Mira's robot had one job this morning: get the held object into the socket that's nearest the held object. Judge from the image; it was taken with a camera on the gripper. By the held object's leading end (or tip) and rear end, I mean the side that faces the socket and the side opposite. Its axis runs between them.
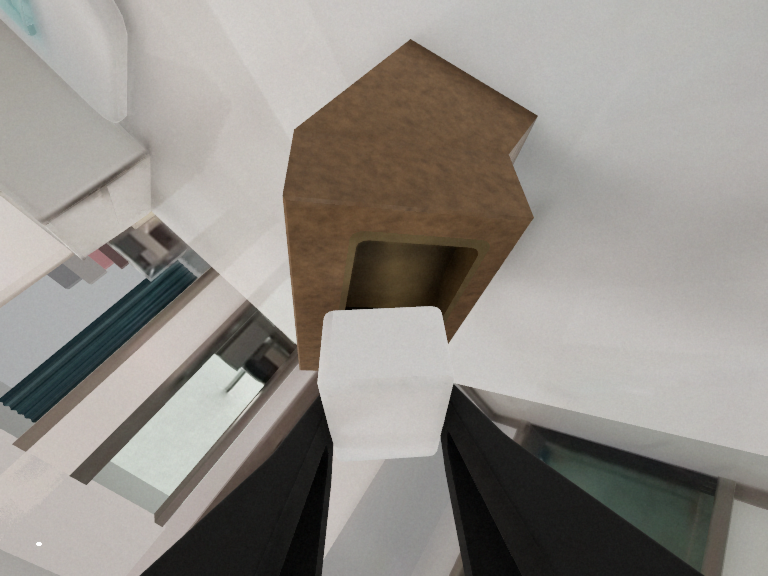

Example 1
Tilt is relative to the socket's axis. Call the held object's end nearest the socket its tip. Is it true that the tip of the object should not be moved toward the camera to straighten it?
No
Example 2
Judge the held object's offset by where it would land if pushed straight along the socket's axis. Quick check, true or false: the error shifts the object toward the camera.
False
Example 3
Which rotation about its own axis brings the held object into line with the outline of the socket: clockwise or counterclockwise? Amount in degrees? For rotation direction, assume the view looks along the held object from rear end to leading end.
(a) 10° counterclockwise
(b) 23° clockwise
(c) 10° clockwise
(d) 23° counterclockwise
c
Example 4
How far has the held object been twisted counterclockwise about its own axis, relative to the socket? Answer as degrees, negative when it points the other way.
10
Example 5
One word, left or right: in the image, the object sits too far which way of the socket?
left
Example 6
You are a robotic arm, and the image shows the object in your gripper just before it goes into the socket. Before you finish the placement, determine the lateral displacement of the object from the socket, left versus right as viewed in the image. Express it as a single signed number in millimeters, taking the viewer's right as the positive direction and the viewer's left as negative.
-6.9 mm
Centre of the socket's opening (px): (399, 299)
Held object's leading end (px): (382, 359)
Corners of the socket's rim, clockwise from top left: (352, 239), (481, 248), (430, 338), (340, 336)
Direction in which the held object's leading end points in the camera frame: [-0.04, -0.72, 0.69]
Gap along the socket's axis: 17.6 mm
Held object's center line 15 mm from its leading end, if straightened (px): (384, 405)
